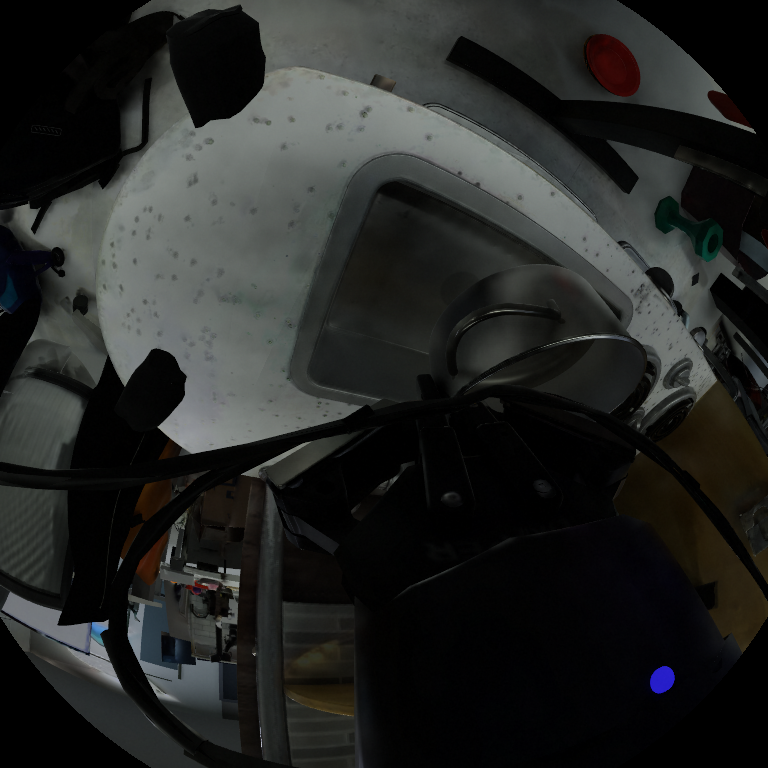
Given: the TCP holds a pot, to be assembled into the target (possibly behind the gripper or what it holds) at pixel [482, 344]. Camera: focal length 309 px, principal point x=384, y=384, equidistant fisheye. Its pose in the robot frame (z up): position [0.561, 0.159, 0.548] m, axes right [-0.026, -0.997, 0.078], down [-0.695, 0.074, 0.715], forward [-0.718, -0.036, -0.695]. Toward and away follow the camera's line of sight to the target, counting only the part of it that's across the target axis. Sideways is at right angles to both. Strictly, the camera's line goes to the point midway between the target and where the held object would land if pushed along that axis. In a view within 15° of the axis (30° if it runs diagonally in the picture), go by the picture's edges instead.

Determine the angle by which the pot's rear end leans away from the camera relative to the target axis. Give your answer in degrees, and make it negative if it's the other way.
9
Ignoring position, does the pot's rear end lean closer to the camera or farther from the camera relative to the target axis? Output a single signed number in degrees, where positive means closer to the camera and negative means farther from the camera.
-9
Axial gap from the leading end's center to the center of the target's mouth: 17 mm
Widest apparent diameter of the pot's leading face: 153 px
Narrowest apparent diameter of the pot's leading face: 98 px
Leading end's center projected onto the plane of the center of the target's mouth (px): x=504, y=315
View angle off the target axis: 44°
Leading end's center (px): x=513, y=329
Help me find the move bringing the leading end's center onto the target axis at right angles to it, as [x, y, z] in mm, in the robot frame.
[-25.8, 11.7, 0.0]
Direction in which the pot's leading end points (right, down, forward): [-0.08, -0.83, 0.55]
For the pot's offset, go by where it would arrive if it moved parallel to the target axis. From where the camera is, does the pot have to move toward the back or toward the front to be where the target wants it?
back
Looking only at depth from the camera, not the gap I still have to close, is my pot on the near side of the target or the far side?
It's on the near side.
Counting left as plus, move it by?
24 mm
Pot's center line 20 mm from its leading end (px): x=523, y=353
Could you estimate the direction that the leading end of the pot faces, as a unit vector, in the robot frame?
[0.19, 0.00, -0.98]
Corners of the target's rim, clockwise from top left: x=383, y=171, x=625, y=317, x=520, y=429, x=303, y=383
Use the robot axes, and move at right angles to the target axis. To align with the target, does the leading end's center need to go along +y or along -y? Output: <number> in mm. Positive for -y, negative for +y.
-12
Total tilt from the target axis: 11°
